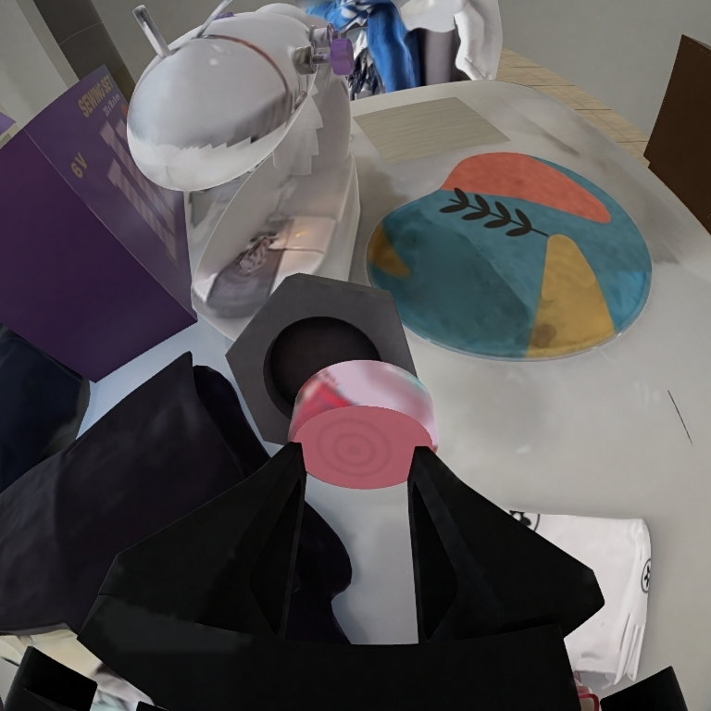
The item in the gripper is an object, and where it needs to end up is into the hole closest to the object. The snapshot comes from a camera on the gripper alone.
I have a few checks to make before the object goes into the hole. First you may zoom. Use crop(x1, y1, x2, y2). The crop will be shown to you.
crop(180, 250, 500, 570)
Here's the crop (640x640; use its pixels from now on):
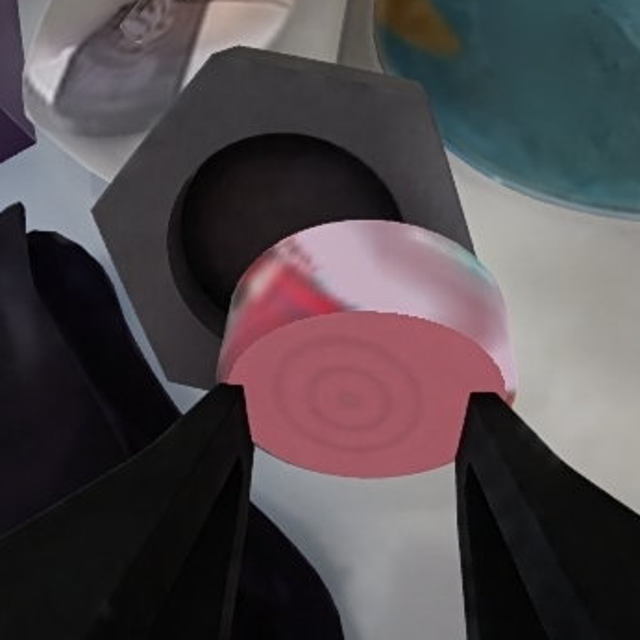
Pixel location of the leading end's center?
(367, 322)
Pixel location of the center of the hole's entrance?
(285, 253)
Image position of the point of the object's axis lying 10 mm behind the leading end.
(367, 367)
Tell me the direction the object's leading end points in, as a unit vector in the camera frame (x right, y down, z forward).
[0.03, -0.62, 0.79]
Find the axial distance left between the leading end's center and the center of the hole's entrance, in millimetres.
19
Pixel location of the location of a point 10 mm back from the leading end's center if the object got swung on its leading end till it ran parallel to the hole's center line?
(367, 349)
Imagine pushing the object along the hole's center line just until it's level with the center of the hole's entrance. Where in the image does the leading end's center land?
(368, 279)
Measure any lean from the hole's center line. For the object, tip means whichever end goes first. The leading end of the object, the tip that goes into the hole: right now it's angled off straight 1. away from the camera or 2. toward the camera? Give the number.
2
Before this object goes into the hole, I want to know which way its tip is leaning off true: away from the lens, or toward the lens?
Toward the lens
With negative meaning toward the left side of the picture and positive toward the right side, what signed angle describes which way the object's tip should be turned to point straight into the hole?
+4°
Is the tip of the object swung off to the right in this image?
No.
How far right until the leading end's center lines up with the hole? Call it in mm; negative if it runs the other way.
-17
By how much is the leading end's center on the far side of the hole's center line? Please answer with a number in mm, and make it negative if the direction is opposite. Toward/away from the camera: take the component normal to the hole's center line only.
2
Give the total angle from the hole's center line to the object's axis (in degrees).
21
